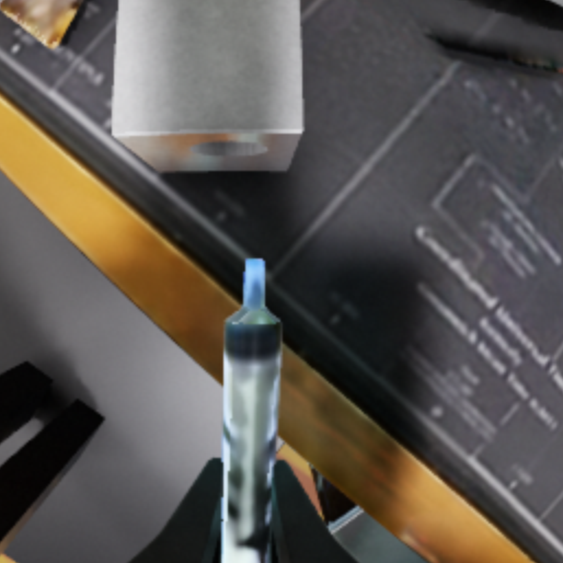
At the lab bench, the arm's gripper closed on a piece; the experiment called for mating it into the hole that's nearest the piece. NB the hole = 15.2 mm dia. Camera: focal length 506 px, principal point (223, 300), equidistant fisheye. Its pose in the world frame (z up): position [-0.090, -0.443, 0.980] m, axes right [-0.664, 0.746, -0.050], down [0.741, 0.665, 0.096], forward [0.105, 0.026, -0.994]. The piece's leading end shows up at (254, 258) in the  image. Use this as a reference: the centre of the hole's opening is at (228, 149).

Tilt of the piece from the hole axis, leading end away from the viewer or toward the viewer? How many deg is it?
0°
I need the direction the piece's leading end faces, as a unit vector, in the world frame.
[-0.76, -0.65, 0.00]
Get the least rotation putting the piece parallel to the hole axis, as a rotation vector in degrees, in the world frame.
[0, 0, 1]
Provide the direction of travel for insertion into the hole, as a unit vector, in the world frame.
[-0.75, -0.66, 0.00]
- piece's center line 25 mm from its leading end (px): (251, 384)
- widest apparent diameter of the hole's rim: 79 px
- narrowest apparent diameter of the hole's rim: 16 px
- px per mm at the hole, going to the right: 5.1
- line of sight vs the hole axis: 78°
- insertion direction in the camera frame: [0.01, -1.00, -0.10]
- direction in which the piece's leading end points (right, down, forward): [0.02, -0.99, -0.10]
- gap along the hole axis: 21.4 mm
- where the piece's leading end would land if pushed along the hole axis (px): (255, 149)
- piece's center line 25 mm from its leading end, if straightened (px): (253, 384)
